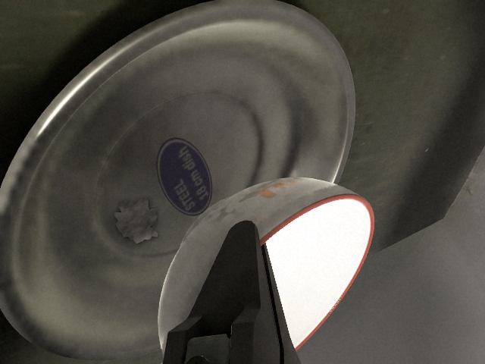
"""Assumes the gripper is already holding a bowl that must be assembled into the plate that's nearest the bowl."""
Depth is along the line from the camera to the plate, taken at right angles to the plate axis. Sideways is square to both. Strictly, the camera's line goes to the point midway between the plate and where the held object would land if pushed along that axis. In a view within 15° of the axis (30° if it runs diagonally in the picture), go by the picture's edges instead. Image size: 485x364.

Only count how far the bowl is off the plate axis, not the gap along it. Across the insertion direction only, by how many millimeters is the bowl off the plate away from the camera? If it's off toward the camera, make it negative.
+1.2 mm
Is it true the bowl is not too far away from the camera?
No
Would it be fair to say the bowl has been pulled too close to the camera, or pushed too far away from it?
pushed
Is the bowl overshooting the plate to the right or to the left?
left
